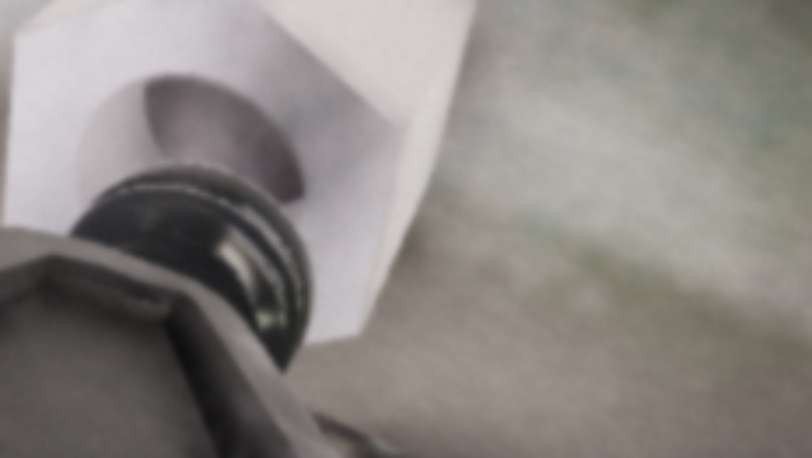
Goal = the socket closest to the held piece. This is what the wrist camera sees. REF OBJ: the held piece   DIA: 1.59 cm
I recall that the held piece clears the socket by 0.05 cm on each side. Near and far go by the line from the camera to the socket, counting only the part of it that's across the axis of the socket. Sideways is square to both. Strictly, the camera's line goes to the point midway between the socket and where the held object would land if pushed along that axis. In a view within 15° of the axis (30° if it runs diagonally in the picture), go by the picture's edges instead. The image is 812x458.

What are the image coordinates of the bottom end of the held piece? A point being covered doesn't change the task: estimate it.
(195, 273)
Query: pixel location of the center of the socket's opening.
(186, 187)
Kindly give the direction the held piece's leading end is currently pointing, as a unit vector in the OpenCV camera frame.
[0.38, -0.50, 0.78]
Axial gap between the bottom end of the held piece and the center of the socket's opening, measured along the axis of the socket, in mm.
11.1 mm
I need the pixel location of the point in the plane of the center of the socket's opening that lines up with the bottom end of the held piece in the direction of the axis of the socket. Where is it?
(244, 199)
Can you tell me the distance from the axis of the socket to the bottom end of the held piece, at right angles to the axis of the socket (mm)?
4.2
